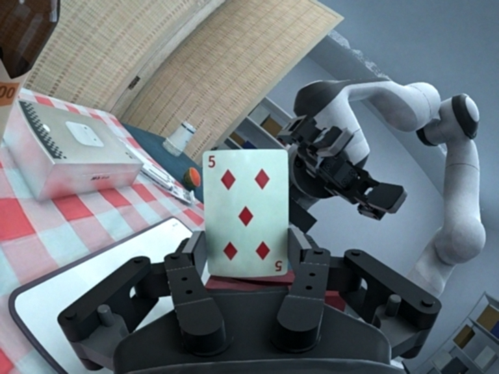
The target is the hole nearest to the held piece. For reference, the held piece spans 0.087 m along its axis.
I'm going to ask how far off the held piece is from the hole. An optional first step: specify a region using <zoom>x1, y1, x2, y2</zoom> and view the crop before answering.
<zoom>90, 90, 350, 350</zoom>
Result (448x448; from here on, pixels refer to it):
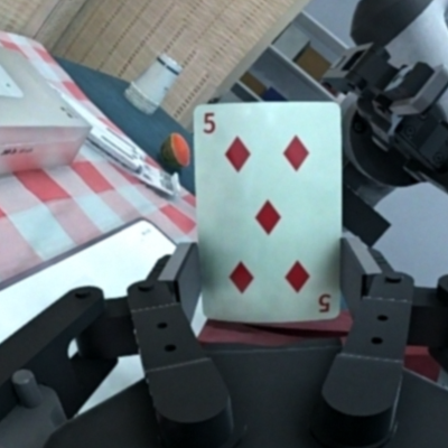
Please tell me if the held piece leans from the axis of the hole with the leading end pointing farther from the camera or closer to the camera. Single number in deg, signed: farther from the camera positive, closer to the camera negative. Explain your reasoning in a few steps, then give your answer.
If it were straight, the held piece would be seen about 68° from end-on
It's seen about 65° from end-on
Its rear end leans 68 - 65 = 3° closer to the camera, so its leading end points farther from the camera
=> 3
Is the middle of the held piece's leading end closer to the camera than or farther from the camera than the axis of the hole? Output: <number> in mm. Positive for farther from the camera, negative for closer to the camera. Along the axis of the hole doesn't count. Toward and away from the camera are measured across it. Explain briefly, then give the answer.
Leading end at (270, 320), hole at (315, 333)
Gap along the axis ≈ 5.8 mm
Pushed straight in, it lands at (269, 333)
Its miss has a component of 4.3 px closer to the camera
Scale that way ≈ 0.93 px/mm
Offset = 4.3 / 0.93 = 4.6 mm
=> -4.6
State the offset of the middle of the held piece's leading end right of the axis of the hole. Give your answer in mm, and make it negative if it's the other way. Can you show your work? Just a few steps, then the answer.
Leading end at (270, 320), hole at (315, 333)
Gap along the axis ≈ 5.8 mm
Pushed straight in, it lands at (269, 333)
Its miss has a component of 45.9 px left
Scale that way ≈ 2.42 px/mm
Offset = 45.9 / 2.42 = 19.0 mm
=> -19.0
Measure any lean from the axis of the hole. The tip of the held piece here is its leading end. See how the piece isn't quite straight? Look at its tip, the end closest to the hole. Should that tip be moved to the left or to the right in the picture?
Left
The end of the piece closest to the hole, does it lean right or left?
It leans right.
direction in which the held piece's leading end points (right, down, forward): [0.02, 1.00, 0.05]
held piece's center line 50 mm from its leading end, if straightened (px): (280, 199)
